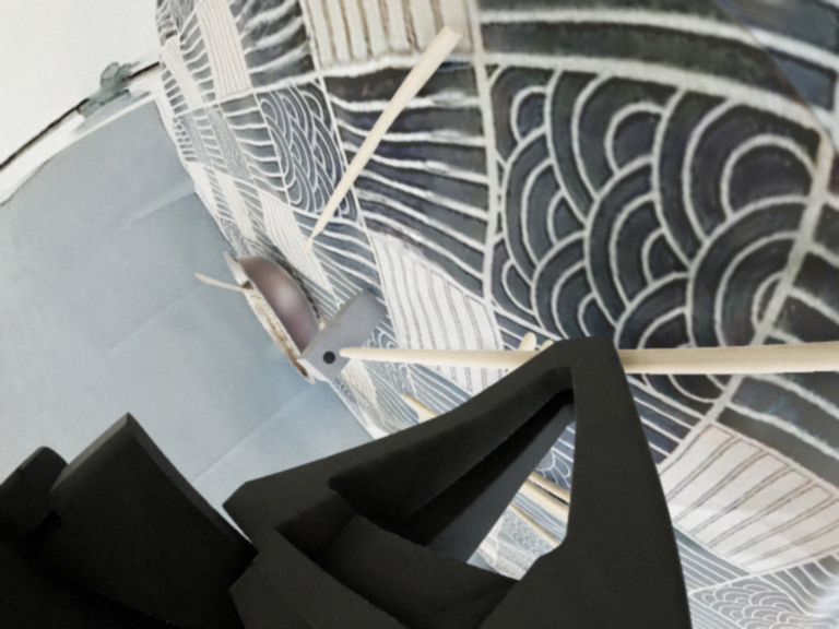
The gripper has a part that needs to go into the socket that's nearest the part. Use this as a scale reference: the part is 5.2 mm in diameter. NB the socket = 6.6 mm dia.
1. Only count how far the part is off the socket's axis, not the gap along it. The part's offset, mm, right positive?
4.5 mm
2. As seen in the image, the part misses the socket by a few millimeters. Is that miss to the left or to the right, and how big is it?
To the right, 4.5 mm
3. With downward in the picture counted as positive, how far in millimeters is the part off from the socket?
-2.6 mm
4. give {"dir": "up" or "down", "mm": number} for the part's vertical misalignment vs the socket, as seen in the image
{"dir": "up", "mm": 2.6}
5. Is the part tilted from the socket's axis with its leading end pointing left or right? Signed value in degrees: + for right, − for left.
-13
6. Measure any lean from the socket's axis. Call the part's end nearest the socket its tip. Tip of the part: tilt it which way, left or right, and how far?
13° to the right
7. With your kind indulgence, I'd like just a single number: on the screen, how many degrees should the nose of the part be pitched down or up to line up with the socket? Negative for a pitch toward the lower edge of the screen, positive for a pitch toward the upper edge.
-3°
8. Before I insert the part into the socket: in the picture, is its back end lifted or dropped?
Dropped
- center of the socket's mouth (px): [329, 357]
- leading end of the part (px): [342, 352]
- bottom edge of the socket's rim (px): [329, 364]
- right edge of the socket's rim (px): [335, 357]
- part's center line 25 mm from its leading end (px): [367, 353]
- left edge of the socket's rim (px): [323, 357]
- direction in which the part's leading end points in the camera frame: [-0.61, 0.06, 0.79]
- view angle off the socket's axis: 11 degrees
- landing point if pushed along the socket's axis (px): [337, 353]
